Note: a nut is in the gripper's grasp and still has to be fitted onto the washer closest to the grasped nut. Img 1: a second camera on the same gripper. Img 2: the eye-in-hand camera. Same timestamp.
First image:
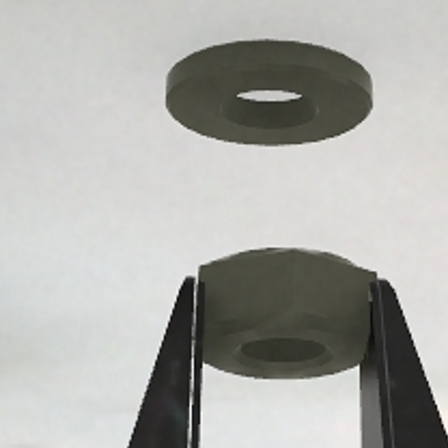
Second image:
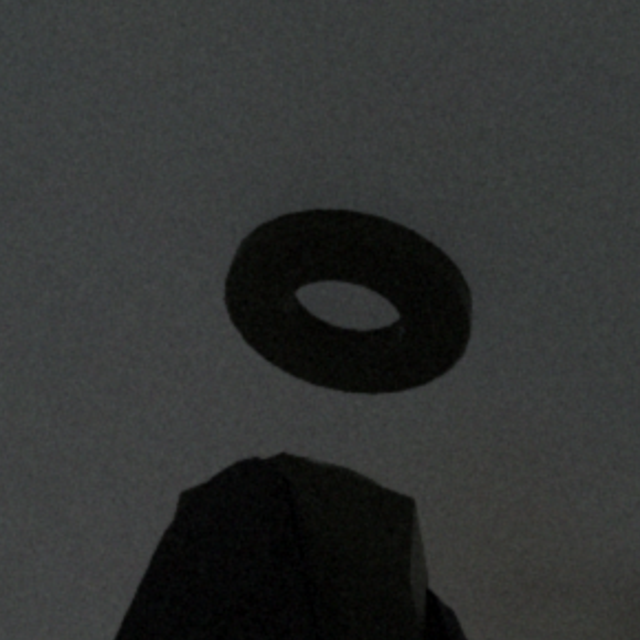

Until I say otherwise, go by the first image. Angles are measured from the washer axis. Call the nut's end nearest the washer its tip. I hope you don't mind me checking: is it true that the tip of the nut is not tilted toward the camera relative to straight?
Yes

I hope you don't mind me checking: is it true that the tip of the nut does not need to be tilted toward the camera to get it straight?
No

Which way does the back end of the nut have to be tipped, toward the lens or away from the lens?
Away from the lens

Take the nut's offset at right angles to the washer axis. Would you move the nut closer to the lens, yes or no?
Yes

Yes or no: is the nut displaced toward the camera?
No

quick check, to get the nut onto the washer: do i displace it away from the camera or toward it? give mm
toward the camera, 0.9 mm

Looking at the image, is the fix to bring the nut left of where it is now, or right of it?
The fix is to bring it left.
